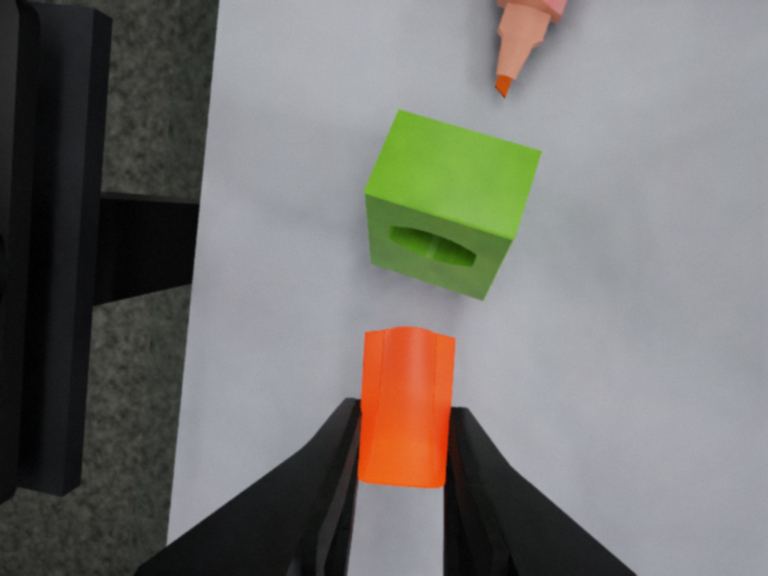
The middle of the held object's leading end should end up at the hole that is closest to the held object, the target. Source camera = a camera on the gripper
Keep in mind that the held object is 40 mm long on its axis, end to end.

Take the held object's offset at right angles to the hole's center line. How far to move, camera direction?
3 mm away from the camera.
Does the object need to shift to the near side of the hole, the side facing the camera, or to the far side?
far
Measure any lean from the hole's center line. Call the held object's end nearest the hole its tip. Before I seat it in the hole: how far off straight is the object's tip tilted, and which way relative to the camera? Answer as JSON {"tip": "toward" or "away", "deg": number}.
{"tip": "toward", "deg": 15.3}
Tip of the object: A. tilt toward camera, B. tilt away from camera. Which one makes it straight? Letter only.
B
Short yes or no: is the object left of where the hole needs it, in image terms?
No
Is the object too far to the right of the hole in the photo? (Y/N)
Y
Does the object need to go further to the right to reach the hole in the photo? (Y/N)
N
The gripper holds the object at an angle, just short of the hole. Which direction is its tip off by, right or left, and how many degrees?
Left, 16.1 degrees
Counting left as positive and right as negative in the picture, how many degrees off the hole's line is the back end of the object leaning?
-16.1°
